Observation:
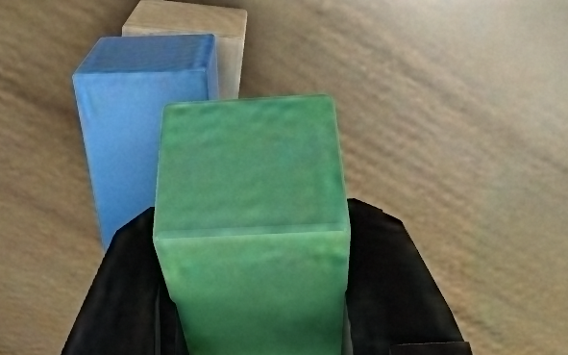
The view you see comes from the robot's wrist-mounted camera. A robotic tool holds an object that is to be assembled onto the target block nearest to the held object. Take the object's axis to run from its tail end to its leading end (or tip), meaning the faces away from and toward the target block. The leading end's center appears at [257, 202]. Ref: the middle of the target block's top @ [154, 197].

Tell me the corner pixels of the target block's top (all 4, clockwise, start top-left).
[69, 73], [205, 66], [226, 302], [111, 305]

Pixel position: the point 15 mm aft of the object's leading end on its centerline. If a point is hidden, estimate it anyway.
[259, 264]

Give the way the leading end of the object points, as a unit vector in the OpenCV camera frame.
[0.00, -0.79, 0.61]

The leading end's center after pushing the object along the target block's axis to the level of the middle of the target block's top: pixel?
[258, 168]

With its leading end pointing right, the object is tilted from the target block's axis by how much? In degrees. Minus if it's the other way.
-6.6

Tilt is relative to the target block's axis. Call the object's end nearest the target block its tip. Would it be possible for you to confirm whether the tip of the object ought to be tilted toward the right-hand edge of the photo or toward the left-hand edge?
It ought to be tilted toward the right-hand edge.

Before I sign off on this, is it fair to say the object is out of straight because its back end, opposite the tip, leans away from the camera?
Yes

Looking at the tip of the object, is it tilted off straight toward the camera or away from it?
Toward

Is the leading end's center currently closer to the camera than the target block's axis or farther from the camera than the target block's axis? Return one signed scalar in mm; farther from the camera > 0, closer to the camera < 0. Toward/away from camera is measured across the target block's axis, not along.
-11.4

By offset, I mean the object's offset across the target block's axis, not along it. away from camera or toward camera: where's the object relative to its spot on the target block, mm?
toward camera, 11.4 mm
